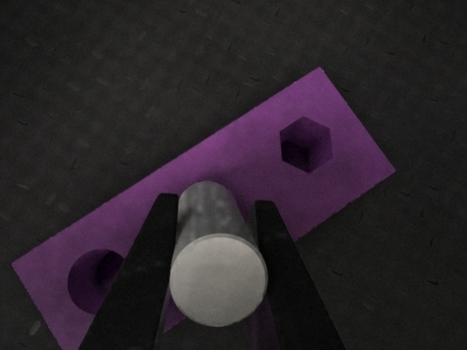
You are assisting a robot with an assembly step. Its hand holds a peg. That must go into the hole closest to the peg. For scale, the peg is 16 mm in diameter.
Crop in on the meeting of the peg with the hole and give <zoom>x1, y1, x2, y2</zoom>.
<zoom>100, 40, 360, 300</zoom>
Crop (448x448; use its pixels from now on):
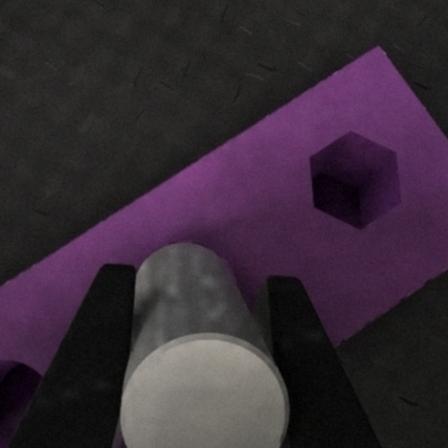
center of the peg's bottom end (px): (183, 291)
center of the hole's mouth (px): (184, 293)
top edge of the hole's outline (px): (185, 240)
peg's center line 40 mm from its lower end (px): (200, 382)
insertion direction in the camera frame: [-0.05, 0.16, 0.99]
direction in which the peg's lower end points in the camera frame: [-0.11, -0.16, 0.98]
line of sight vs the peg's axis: 14.1 degrees
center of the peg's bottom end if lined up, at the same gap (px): (184, 290)
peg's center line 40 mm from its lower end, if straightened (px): (178, 260)
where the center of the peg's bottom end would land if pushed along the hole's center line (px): (183, 294)
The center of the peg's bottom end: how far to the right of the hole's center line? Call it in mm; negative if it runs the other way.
-0.1
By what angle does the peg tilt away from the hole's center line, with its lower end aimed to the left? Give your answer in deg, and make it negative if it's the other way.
3.4
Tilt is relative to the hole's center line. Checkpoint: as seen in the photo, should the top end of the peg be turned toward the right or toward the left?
left
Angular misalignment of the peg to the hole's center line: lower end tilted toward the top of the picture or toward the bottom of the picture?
up
